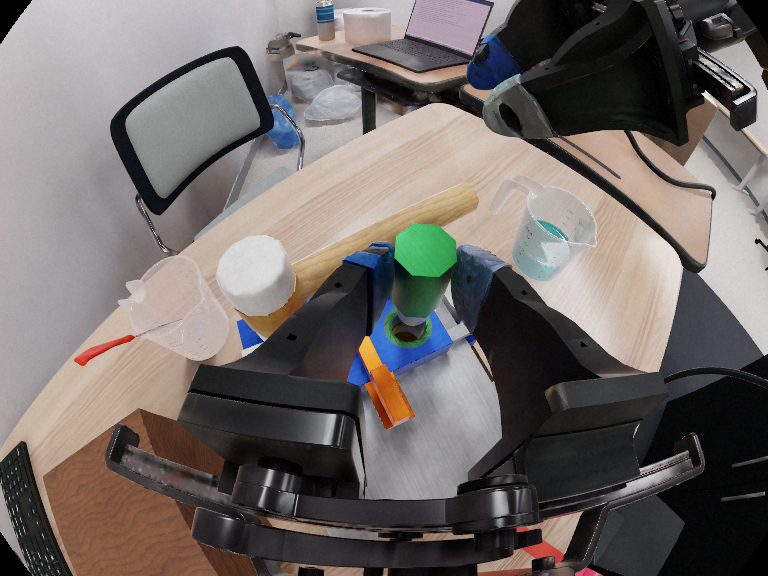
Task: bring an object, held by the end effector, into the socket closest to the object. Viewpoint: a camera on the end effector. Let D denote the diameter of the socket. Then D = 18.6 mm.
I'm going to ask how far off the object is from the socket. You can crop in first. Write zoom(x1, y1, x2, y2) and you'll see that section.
zoom(330, 230, 490, 390)
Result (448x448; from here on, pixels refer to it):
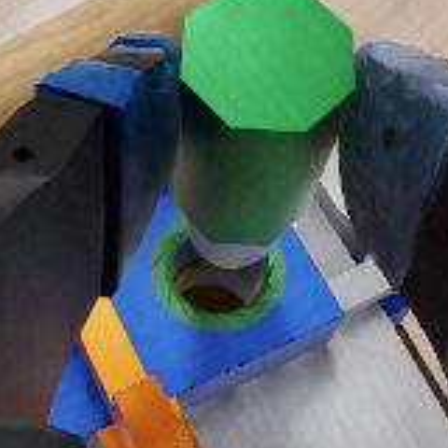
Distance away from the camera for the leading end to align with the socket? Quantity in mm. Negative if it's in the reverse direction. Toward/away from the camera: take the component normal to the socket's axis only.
-3.1
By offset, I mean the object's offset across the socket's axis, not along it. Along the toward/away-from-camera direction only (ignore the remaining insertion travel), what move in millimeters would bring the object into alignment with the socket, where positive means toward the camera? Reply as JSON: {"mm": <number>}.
{"mm": 3.1}
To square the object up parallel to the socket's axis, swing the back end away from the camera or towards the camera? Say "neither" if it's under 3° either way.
Away
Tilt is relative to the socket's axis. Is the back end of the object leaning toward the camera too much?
Yes
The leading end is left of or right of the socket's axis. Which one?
Right
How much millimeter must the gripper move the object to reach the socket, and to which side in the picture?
1.2 mm to the left
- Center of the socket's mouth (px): (218, 267)
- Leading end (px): (230, 233)
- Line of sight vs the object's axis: 21°
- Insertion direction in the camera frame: [0.00, 0.51, 0.86]
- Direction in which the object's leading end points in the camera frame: [0.01, 0.43, 0.90]
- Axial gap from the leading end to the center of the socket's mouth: 9.8 mm
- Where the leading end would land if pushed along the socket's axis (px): (226, 254)
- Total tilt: 6°
